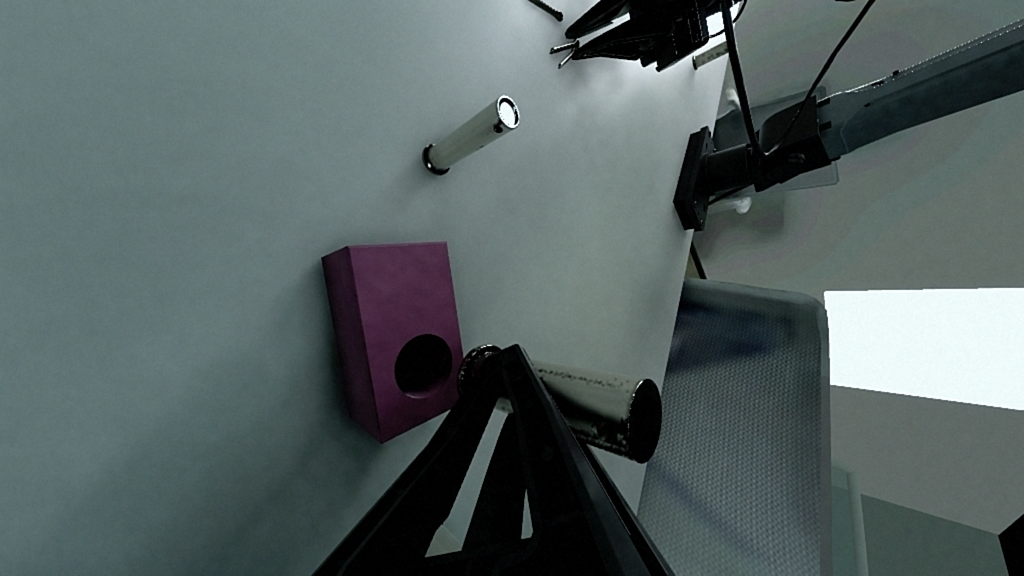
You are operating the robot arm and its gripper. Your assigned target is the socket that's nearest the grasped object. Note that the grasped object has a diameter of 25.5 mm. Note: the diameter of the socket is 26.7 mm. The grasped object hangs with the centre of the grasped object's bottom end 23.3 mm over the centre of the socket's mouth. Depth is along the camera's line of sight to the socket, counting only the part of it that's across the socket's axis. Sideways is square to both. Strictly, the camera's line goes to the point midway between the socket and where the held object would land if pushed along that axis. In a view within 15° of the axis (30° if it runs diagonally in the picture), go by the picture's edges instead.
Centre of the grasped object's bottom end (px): (483, 376)
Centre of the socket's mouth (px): (425, 365)
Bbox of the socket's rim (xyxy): [394, 334, 452, 398]
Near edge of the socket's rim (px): (397, 357)
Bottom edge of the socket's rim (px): (414, 398)
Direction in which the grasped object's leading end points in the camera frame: [-0.69, 0.04, 0.72]
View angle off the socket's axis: 30.3°
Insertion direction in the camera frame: [-0.70, 0.04, 0.72]
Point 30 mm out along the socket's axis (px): (467, 378)
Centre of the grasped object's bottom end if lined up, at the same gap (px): (456, 374)
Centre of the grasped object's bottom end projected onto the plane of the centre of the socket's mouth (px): (450, 367)
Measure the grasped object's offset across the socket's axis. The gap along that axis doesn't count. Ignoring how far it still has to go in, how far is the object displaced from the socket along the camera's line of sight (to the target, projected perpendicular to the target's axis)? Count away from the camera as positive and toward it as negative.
+12.6 mm
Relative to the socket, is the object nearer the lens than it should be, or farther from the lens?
Farther
